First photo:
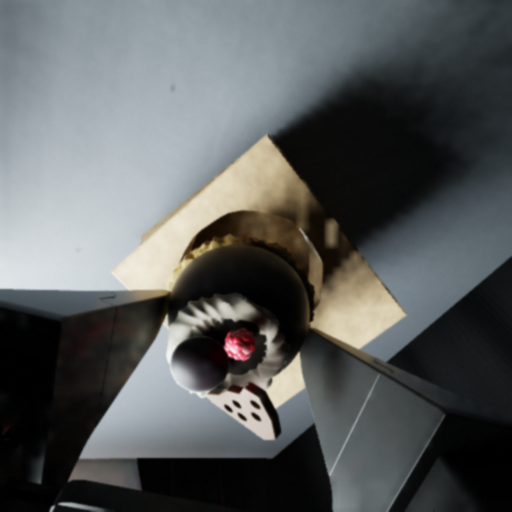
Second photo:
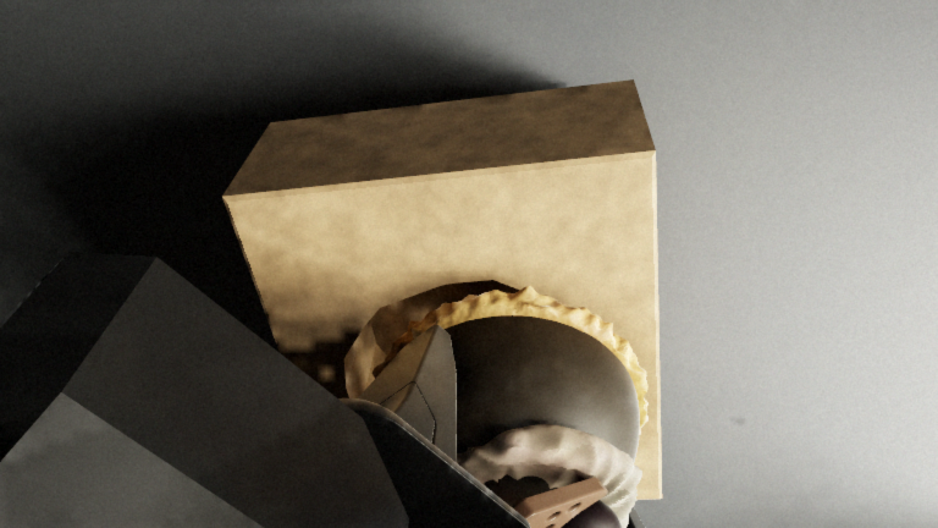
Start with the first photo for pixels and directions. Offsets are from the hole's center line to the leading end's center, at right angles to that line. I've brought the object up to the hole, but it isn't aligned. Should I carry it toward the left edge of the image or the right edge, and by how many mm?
The right edge, 4.8 mm
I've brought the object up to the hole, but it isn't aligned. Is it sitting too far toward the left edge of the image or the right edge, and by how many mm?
The left edge, 4.8 mm
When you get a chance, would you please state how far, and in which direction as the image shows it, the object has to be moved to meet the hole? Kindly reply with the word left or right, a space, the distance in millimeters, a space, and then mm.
right 4.8 mm
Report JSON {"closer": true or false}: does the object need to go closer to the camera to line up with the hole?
{"closer": true}
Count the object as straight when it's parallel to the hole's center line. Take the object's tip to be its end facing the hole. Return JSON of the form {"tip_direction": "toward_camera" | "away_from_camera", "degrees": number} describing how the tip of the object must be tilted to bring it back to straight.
{"tip_direction": "away_from_camera", "degrees": 2.2}
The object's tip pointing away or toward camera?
toward
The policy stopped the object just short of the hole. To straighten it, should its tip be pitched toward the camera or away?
Its tip should be pitched away from the camera.
